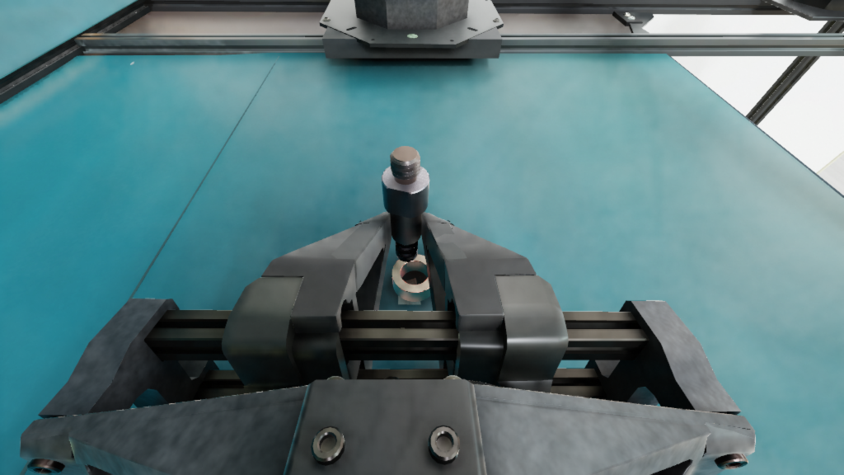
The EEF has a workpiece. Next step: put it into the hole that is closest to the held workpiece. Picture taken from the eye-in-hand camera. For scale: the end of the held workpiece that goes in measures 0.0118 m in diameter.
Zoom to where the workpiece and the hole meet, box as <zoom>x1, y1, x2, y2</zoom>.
<zoom>360, 180, 490, 310</zoom>
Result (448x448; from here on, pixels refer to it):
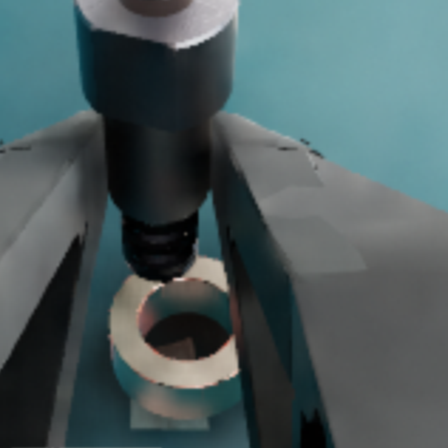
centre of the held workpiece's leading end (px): (161, 257)
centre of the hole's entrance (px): (187, 318)
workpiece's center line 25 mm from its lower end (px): (159, 155)
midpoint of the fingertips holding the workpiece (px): (159, 138)
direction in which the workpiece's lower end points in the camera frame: [-0.03, 0.62, 0.78]
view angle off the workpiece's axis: 35°
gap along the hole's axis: 6 mm
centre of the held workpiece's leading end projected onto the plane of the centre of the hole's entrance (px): (161, 277)
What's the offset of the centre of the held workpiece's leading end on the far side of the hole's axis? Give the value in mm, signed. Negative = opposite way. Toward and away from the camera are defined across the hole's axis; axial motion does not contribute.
+8
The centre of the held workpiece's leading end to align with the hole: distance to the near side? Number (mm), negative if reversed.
+8
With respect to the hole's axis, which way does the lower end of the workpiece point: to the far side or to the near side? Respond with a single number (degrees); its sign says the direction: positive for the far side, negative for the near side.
+1
